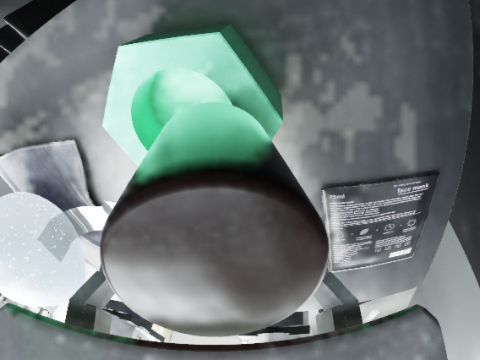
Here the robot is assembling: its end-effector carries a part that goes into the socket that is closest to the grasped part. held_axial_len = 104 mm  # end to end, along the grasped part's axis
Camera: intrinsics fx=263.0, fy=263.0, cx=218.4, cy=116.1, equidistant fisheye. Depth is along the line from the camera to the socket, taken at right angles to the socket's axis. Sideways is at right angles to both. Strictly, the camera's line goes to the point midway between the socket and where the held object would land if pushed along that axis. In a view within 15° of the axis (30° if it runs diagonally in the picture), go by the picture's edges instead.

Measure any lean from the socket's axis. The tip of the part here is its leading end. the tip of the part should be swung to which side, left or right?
right
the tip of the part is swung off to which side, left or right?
left
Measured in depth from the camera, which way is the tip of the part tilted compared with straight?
Away from the camera
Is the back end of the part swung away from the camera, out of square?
No
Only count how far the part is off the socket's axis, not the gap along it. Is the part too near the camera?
No
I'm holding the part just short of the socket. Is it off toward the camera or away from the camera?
It's off away from the camera.
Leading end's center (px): x=213, y=163
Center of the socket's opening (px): x=181, y=124
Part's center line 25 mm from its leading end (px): x=213, y=180
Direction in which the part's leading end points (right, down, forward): [-0.02, -0.23, 0.97]
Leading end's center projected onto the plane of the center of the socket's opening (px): x=219, y=146
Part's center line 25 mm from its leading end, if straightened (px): x=205, y=187
